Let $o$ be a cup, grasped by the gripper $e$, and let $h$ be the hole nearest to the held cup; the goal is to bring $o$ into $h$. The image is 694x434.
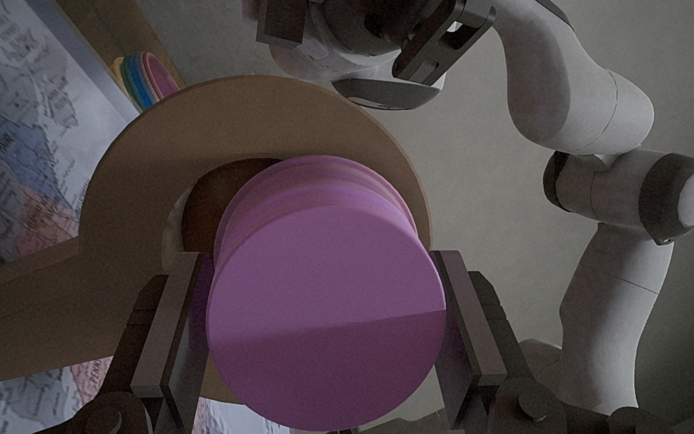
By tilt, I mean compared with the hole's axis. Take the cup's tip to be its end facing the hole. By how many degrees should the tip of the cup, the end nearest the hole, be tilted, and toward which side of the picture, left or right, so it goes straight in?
2° to the left
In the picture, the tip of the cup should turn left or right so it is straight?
left
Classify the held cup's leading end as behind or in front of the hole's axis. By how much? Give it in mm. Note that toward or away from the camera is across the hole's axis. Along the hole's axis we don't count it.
In front, 1.7 mm
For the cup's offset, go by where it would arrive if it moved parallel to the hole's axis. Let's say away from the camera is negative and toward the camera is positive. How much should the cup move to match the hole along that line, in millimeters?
-1.7 mm
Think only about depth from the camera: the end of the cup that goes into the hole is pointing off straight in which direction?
Away from the camera
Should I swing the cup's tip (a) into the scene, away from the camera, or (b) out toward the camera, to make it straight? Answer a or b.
b
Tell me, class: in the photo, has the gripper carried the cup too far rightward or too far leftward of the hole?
It has carried it too far rightward.
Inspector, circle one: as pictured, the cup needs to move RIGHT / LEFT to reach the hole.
Left
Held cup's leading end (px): [318, 257]
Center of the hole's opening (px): [265, 257]
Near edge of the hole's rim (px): [260, 157]
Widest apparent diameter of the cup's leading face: 202 px
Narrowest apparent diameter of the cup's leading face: 194 px
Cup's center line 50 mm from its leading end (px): [328, 317]
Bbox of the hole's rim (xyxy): [161, 158, 363, 345]
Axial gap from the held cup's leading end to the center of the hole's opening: 6.7 mm
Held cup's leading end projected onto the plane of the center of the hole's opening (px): [317, 250]
